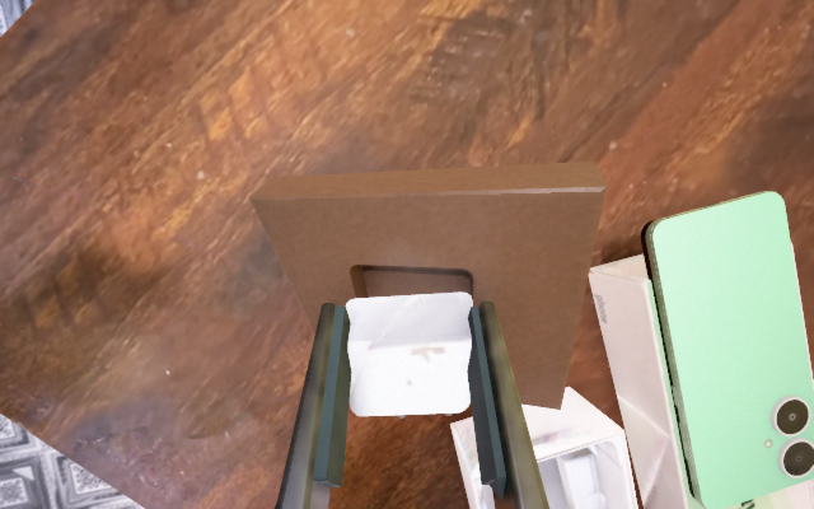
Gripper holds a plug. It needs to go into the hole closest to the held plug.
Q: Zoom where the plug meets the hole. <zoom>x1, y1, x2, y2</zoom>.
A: <zoom>280, 240, 530, 490</zoom>
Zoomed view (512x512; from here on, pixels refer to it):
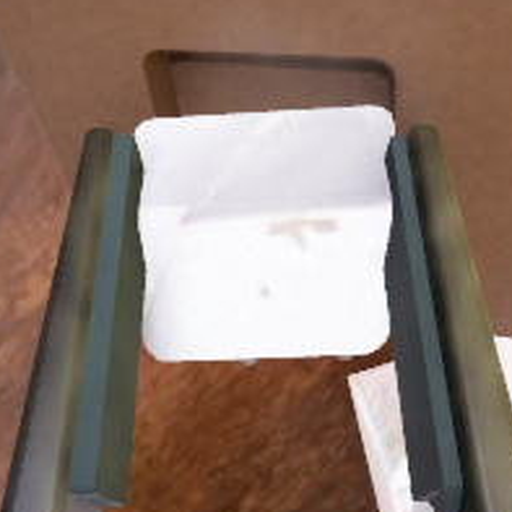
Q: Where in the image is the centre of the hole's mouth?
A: [270, 146]
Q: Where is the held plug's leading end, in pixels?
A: [263, 188]
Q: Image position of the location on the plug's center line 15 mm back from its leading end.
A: [263, 258]
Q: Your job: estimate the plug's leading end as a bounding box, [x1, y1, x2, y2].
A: [121, 98, 387, 260]
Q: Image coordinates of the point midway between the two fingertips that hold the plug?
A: [261, 164]
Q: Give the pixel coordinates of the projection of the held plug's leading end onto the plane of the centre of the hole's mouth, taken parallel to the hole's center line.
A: [273, 156]
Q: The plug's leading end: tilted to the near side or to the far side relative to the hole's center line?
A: Far side
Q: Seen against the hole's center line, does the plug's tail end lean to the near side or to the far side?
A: Near side
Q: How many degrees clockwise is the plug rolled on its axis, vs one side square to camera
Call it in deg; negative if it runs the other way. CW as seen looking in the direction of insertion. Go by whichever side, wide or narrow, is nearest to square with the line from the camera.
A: -5
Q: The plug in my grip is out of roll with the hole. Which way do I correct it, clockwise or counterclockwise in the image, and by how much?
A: Counterclockwise, by 4°.
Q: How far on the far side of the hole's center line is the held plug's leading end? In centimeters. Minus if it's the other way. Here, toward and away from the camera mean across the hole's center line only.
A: 0.25
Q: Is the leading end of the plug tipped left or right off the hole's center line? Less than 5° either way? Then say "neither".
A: Left
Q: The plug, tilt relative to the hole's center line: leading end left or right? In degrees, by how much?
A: 14° left
